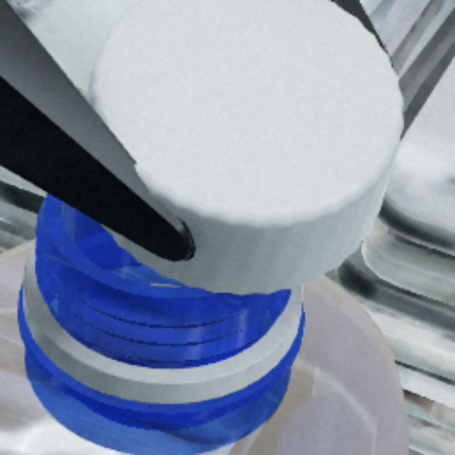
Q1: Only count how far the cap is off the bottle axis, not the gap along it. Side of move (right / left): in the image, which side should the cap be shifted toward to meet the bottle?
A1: Left

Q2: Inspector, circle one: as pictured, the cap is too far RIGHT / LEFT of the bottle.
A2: Right

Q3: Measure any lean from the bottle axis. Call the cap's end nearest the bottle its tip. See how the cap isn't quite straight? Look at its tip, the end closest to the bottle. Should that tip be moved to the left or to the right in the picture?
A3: Right

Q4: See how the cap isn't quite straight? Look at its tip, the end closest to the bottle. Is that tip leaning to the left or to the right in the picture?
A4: Left

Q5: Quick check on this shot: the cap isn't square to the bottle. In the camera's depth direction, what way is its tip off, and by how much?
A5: Away from the camera, 13°

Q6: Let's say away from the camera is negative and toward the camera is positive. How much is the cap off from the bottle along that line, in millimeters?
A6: -2 mm

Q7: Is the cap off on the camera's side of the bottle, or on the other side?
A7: the other side

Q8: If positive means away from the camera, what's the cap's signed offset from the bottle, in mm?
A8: +2 mm
